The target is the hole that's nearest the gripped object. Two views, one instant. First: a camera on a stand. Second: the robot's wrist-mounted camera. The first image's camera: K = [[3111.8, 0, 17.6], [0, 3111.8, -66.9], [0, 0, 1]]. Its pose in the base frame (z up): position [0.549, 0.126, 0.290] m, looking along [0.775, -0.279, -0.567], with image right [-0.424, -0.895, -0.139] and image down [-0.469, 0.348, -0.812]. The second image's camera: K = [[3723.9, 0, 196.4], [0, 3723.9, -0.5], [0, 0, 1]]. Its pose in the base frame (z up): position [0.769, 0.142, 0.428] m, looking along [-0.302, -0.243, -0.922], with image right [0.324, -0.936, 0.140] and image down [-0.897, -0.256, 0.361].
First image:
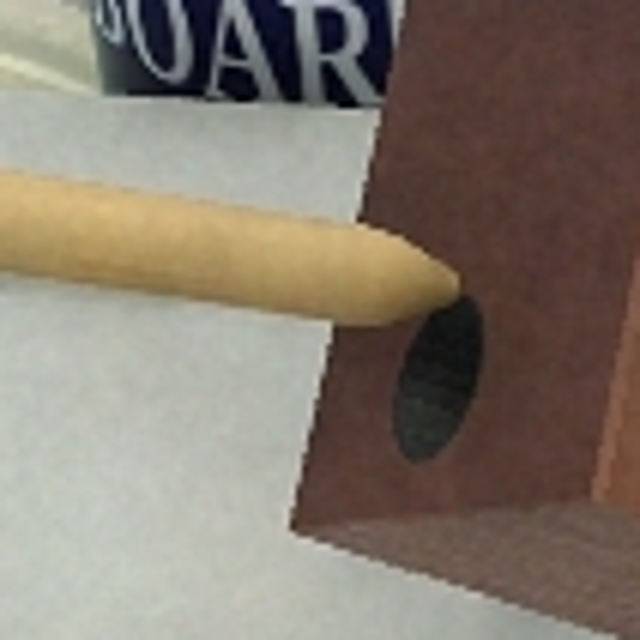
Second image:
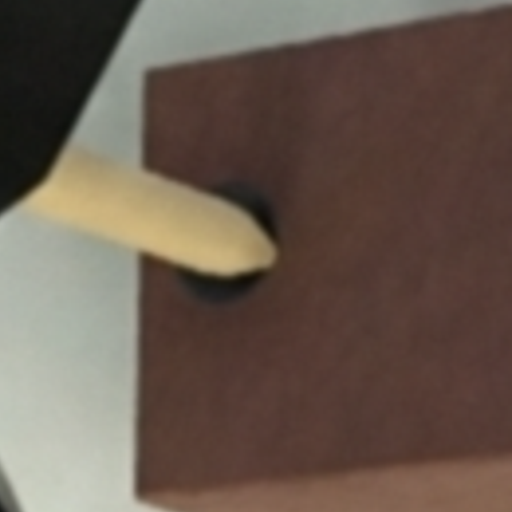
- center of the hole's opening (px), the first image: (438, 377)
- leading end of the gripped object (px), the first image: (450, 288)
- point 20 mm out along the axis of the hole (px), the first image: (125, 269)
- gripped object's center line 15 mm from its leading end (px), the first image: (207, 251)
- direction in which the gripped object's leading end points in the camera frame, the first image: [0.94, 0.17, 0.30]
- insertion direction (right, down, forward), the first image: [0.90, 0.34, 0.28]
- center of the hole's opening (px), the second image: (225, 242)
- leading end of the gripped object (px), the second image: (266, 255)
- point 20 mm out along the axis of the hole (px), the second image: (83, 179)
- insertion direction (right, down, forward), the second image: [0.53, 0.29, 0.80]
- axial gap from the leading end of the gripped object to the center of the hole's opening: 1.4 mm
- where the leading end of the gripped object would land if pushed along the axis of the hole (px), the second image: (275, 259)
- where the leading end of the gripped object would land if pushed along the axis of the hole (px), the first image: (471, 295)
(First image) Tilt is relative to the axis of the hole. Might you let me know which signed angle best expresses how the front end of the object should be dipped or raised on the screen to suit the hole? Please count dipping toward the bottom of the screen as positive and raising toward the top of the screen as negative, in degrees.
+9.7°
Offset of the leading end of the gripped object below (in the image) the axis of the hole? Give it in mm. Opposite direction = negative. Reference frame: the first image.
-5.0
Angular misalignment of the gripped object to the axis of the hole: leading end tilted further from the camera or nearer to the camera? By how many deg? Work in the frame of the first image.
further, 0.9 degrees
